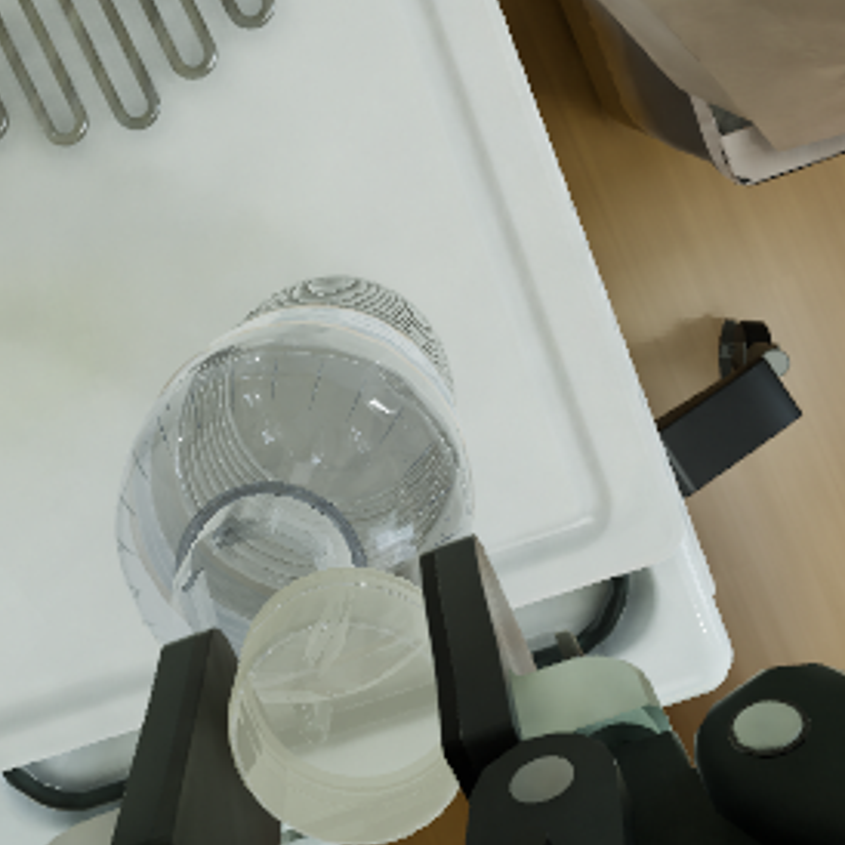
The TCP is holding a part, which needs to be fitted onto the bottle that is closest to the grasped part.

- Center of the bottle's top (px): [261, 604]
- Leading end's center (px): [354, 678]
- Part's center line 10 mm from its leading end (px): [350, 721]
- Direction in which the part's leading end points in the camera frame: [0.12, -0.12, 0.99]
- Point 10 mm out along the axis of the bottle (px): [251, 631]
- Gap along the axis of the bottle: 20 mm
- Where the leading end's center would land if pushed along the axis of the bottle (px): [361, 617]
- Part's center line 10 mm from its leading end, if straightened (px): [350, 715]

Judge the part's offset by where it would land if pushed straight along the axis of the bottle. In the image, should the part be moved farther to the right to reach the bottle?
No

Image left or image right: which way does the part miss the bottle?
Image right

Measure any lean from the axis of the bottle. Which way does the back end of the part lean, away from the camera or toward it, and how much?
Away from the camera, 4 degrees.

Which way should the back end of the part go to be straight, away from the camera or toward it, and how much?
Toward the camera, 4 degrees.
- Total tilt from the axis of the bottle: 4 degrees
